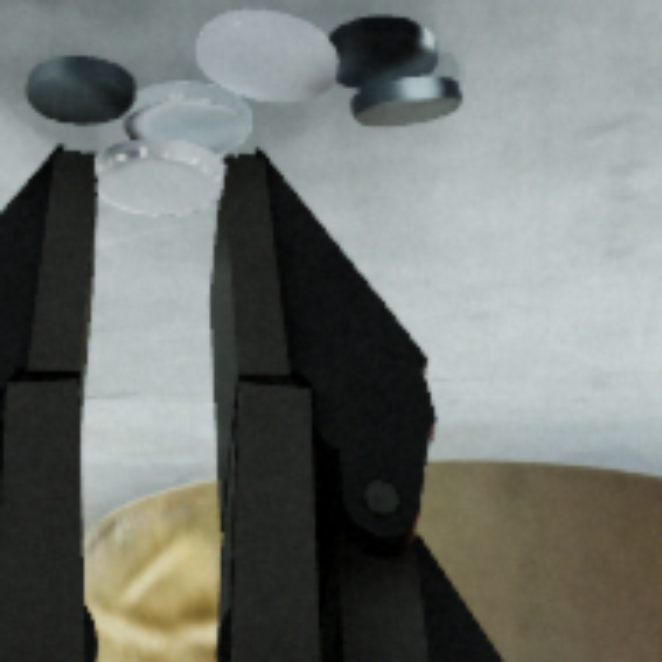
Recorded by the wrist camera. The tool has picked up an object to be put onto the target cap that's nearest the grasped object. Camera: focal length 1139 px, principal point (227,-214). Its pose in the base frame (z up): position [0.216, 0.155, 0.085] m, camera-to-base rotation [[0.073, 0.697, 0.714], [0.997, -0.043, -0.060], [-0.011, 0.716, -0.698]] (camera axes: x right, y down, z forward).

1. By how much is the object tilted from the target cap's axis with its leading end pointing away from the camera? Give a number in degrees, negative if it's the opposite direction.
0

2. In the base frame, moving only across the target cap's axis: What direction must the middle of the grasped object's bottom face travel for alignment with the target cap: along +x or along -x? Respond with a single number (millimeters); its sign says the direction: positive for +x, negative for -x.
+2

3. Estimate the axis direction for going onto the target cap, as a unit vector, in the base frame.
[0.00, 0.00, -1.00]

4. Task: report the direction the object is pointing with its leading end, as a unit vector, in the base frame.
[0.01, 0.02, -1.00]

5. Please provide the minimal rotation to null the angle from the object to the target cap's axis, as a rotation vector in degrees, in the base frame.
[-1, 0, 0]
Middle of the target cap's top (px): (186,130)
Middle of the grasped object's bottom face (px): (159,170)
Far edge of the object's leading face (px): (159,200)
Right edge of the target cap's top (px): (252,133)
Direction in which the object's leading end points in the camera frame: [0.03, -0.71, 0.70]
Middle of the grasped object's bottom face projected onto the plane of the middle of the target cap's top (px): (162,123)
